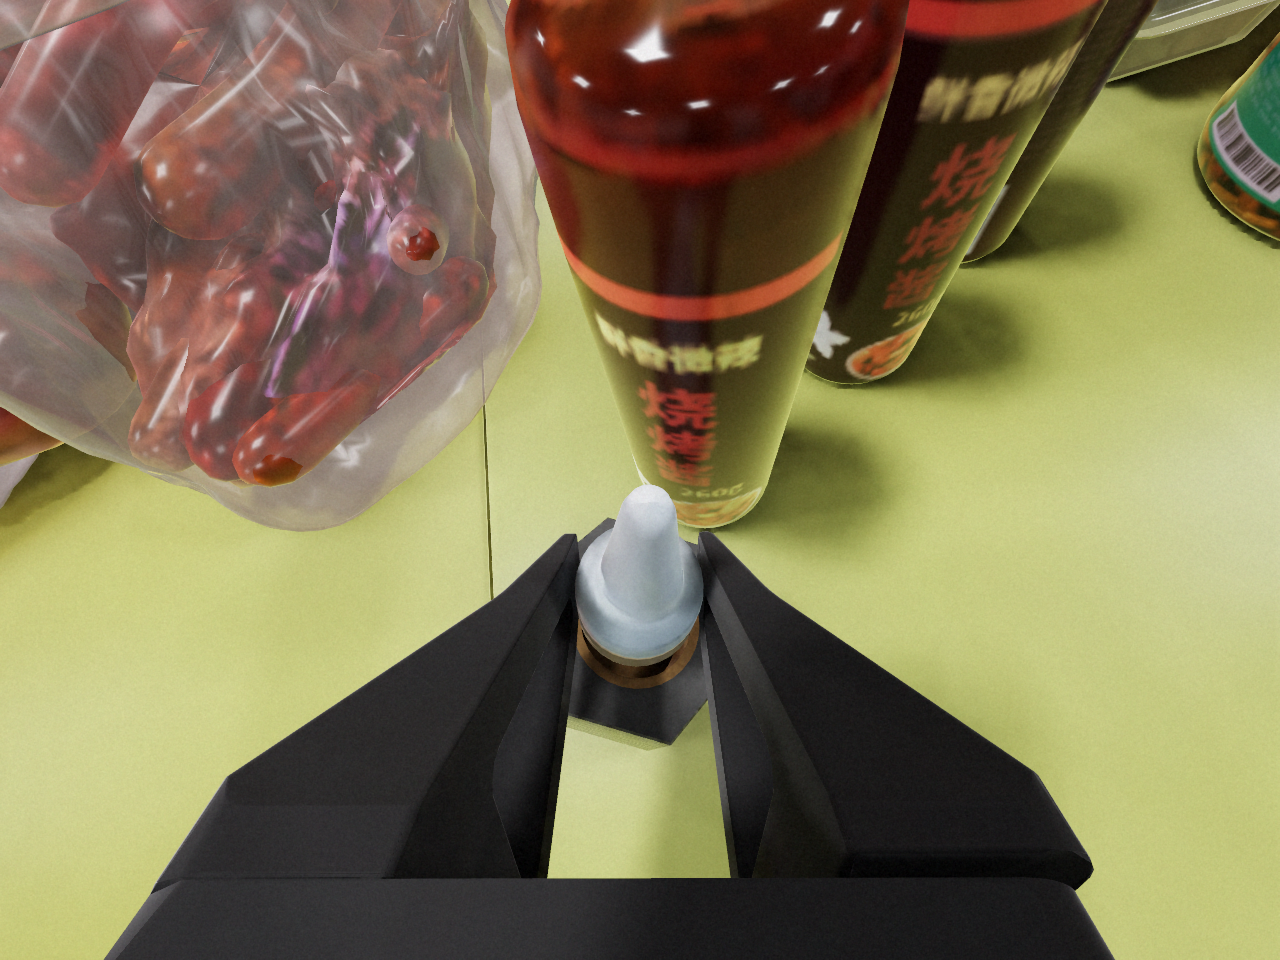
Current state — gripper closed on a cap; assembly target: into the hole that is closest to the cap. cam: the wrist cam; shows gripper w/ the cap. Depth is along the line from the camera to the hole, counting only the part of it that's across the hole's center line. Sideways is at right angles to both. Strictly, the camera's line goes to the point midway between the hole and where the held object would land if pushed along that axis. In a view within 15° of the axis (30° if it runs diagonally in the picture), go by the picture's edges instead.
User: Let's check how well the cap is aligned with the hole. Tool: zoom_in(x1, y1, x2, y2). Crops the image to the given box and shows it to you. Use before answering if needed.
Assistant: zoom_in(470, 430, 770, 730)
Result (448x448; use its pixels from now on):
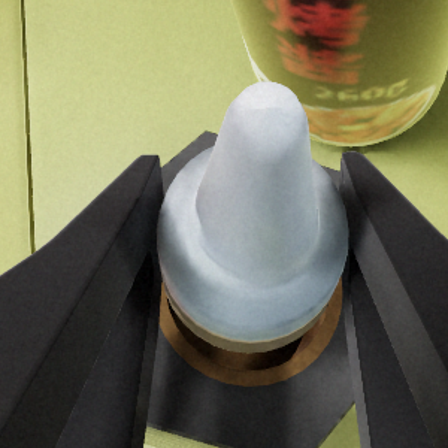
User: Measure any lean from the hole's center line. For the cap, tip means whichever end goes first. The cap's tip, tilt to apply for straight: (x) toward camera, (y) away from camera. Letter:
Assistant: x
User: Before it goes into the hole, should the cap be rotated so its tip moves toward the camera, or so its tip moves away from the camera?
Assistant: It should be rotated so its tip moves toward the camera.
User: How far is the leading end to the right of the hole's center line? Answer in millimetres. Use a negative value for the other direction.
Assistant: -1.7
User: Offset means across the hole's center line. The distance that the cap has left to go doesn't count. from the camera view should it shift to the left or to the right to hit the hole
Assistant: to the right
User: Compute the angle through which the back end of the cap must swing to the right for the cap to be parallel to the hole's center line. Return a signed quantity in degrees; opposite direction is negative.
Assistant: 5
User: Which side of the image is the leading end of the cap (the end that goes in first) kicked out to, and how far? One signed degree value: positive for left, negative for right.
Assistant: -5°
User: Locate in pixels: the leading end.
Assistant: [249, 262]
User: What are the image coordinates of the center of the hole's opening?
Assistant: [248, 282]
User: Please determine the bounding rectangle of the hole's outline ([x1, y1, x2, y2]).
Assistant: [165, 203, 328, 370]
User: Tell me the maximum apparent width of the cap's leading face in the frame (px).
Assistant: 175 px
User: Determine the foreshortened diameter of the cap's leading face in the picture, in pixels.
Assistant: 172 px
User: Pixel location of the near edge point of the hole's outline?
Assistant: [203, 356]
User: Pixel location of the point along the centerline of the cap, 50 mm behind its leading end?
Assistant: [266, 146]
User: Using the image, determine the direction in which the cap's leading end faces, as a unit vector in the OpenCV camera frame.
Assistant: [-0.04, 0.46, 0.89]
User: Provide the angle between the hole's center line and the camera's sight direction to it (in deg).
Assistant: 18 degrees
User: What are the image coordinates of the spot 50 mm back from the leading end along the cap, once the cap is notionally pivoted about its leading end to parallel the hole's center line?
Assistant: [329, 126]
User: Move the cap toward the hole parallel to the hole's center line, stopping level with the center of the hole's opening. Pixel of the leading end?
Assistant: [238, 280]
